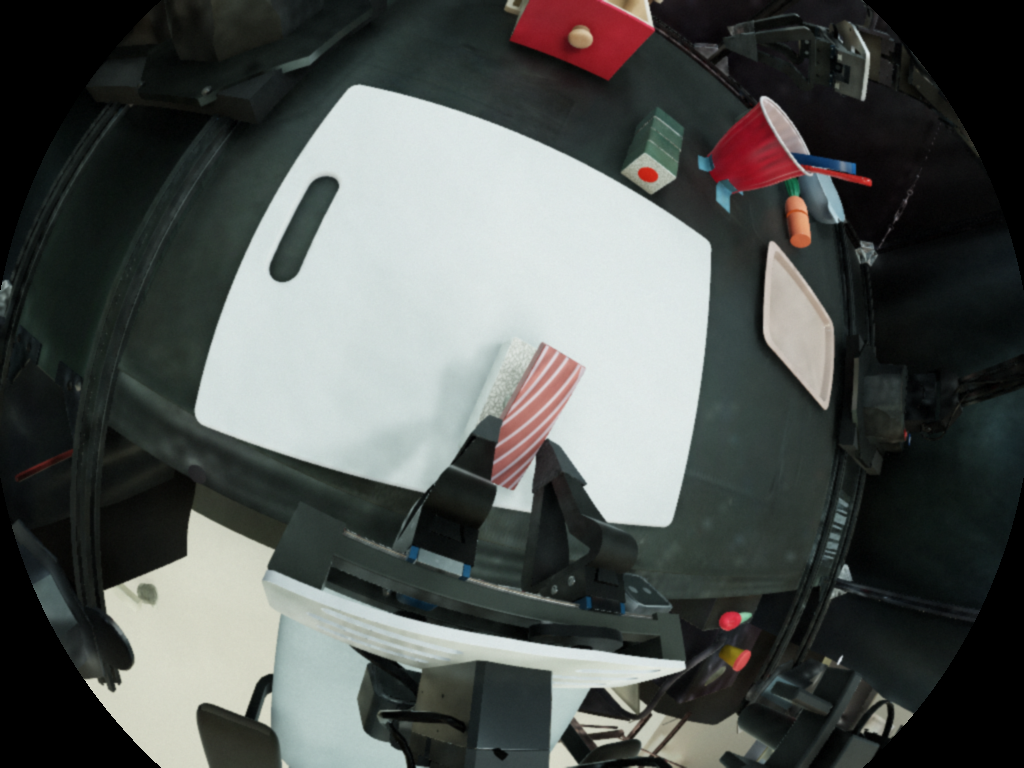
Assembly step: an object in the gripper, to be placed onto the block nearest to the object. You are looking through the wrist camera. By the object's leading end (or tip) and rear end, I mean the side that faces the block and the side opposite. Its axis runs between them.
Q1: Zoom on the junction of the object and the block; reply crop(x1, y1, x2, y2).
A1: crop(380, 320, 630, 570)
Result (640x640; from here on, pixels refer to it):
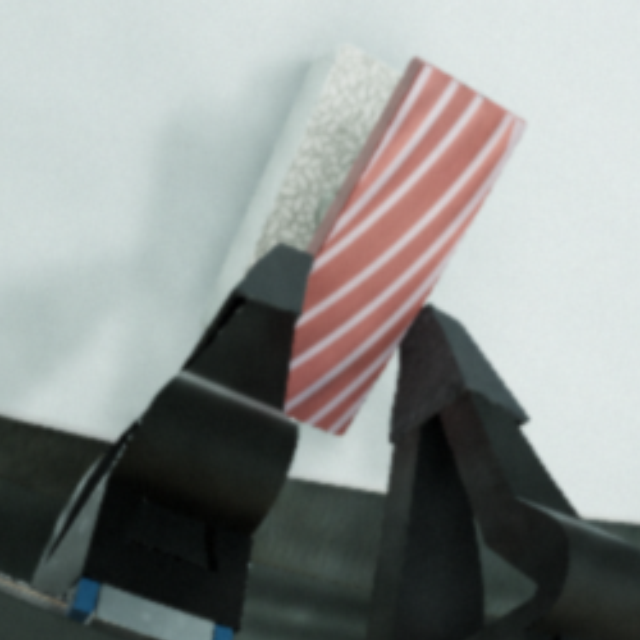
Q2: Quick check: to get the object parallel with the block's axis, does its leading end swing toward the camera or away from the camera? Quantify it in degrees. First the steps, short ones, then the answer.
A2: Leading end at (373, 246)
10 mm back along its center line: (382, 264)
If it were straight, that would be at (392, 248)
The difference has a component of 7.3 px toward the camera
At about 4.77 px/mm, that's 7.3 / 4.77 = 1.5 mm
Its rear end leans asin(1.5 / 10) = 9° that way, so its leading end points away from the camera
So: toward, 9 degrees
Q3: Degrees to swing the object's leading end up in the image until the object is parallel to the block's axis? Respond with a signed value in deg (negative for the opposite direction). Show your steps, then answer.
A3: Leading end at (373, 246)
10 mm back along its center line: (382, 264)
If it were straight, that would be at (392, 248)
The difference has a component of 16.0 px down in the image
At about 5.14 px/mm, that's 16.0 / 5.14 = 3.1 mm
Its rear end leans asin(3.1 / 10) = 18° that way, so its leading end points up in the image
So: -18
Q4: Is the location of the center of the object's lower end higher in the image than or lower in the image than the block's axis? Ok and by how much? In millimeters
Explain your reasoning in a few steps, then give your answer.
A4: Leading end at (373, 246), block at (351, 219)
Gap along the axis ≈ 13.8 mm
Pushed straight on, it lands at (350, 244)
Its miss has a component of 25.3 px down in the image
Scale that way ≈ 4.58 px/mm
Offset = 25.3 / 4.58 = 5.5 mm
So: lower, 5.5 mm
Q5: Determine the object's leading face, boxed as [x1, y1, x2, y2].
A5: [235, 53, 515, 416]
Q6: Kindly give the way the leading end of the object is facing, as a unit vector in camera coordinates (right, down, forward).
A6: [-0.15, -0.25, 0.96]
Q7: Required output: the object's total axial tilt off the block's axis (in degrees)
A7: 20 degrees
